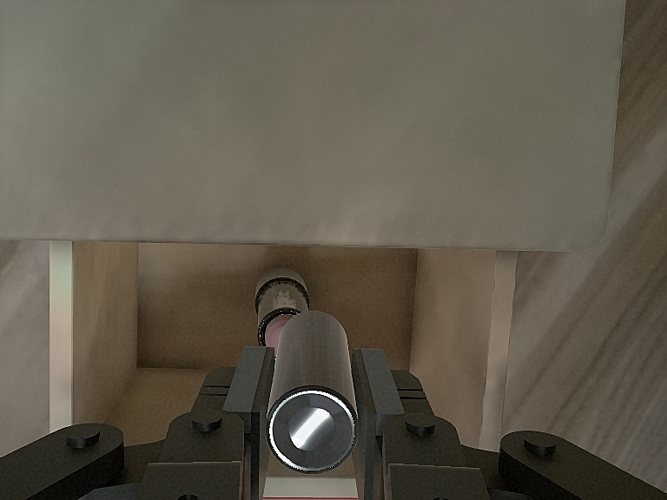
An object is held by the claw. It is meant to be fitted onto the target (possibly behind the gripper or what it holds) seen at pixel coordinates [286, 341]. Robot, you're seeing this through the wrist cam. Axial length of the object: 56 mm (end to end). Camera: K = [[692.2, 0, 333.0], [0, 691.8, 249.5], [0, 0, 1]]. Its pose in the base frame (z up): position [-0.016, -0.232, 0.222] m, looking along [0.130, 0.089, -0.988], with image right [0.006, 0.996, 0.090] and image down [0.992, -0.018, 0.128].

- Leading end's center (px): [312, 343]
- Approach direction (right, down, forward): [-0.09, -0.13, 0.99]
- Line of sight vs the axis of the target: 15°
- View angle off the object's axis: 17°

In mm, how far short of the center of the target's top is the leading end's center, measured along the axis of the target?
Hard to tell from nearly end-on: about 0 to 7 mm. A side view would help.
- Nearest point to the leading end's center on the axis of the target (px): [286, 342]
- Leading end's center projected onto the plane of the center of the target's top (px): [312, 342]

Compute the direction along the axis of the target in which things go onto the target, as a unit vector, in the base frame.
[0.00, 0.00, -1.00]

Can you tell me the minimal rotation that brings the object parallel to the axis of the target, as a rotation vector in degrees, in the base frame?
[-4, -2, 0]

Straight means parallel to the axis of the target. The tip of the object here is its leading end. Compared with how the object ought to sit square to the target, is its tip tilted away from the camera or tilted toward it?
Toward it

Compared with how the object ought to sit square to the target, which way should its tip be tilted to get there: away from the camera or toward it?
Away from the camera

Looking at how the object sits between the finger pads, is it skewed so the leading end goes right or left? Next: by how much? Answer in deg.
0°
